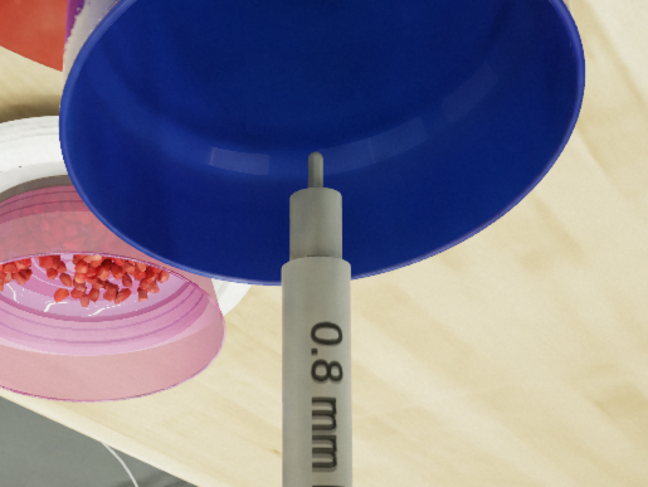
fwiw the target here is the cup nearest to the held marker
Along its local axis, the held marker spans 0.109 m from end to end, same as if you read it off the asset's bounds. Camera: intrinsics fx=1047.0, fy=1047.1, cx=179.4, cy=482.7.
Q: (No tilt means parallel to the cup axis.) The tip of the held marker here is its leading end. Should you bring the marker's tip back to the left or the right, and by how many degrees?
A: The left, 4.0°
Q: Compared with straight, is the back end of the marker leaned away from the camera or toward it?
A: Away from the camera
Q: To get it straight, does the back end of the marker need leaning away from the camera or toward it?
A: Toward the camera
